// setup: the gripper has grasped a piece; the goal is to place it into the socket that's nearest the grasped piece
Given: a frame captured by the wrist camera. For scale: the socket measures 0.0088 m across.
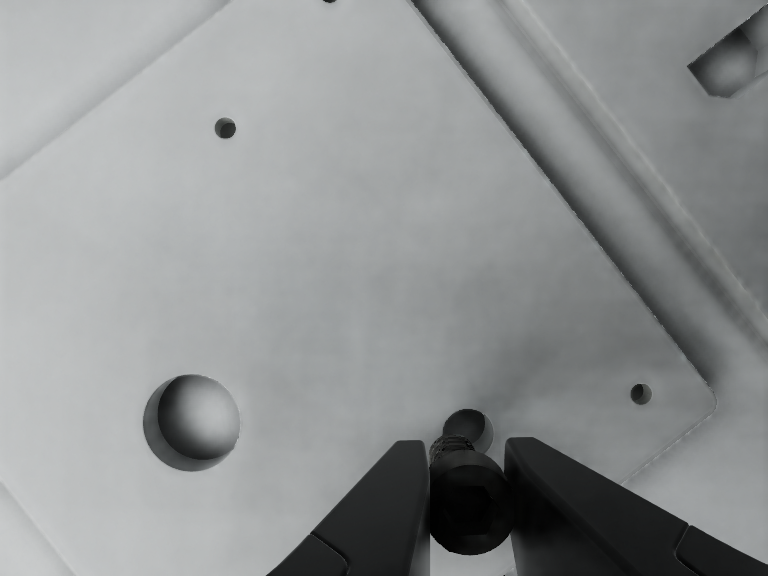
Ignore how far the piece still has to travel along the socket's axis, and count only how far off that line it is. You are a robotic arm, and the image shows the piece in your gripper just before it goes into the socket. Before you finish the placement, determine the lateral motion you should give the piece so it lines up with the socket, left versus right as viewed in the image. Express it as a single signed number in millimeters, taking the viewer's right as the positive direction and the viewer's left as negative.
+3.2 mm
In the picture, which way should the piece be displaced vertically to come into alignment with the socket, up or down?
Up
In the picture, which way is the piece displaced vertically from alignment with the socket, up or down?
Down
